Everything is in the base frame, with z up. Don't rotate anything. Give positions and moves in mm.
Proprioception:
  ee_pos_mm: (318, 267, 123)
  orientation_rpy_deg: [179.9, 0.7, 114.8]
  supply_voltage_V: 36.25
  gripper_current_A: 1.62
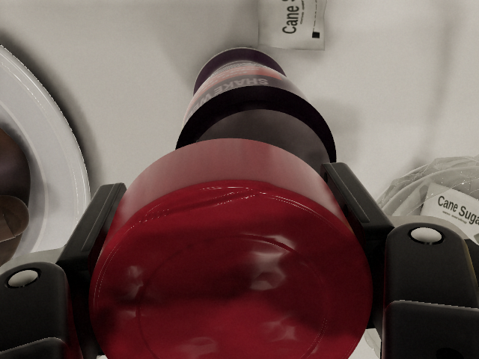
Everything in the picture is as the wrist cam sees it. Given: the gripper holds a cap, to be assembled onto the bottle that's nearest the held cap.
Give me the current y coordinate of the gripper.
267

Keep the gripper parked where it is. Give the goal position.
(318, 267, 123)
